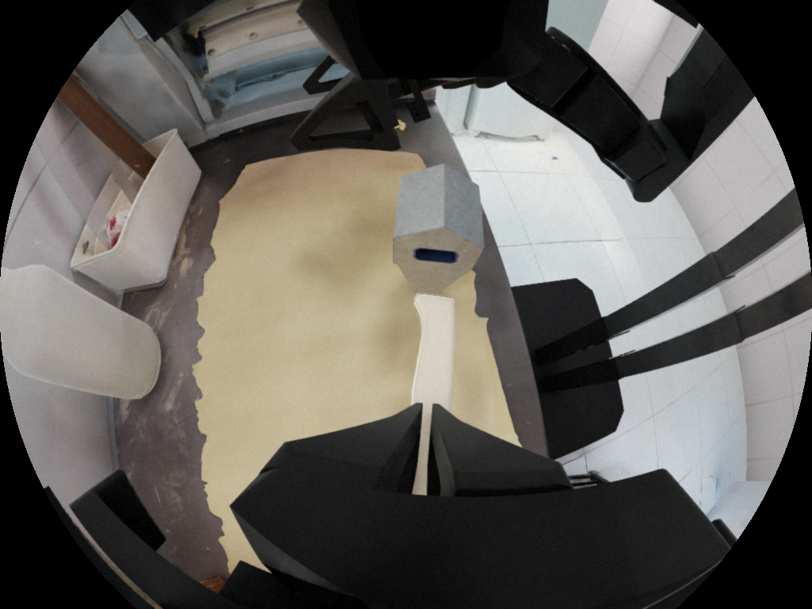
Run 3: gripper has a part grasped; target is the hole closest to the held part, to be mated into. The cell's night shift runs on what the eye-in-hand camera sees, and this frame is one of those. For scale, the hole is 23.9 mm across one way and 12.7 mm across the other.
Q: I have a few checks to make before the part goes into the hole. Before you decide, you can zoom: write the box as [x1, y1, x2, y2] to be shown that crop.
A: [290, 210, 560, 480]
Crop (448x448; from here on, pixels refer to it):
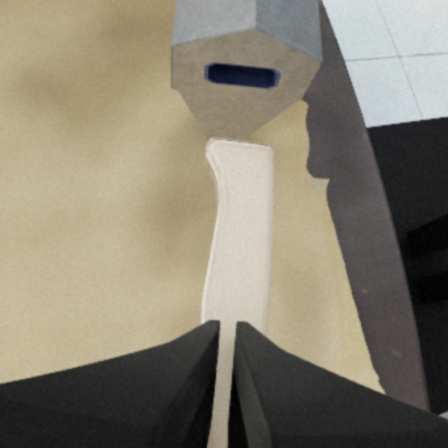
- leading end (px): (239, 144)
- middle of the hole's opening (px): (242, 76)
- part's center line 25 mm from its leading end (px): (235, 220)
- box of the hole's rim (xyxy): [208, 64, 276, 87]
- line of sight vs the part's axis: 61.3°
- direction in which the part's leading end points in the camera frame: [0.09, -0.89, 0.45]
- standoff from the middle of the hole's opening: 27 mm
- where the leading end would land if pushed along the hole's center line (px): (242, 71)
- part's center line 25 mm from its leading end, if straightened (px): (235, 223)

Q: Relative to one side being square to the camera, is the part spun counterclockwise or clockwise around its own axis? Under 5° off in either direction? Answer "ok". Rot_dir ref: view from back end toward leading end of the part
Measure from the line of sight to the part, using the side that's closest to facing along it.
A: clockwise

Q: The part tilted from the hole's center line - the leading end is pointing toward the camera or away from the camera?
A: away

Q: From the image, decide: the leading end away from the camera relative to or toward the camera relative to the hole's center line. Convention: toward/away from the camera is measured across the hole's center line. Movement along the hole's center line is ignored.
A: toward

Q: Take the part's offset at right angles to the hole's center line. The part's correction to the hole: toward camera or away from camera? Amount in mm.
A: Away from camera, 3 mm.

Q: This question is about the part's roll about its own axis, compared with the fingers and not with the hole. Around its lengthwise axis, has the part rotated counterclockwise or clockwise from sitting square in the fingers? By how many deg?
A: 9.7° clockwise
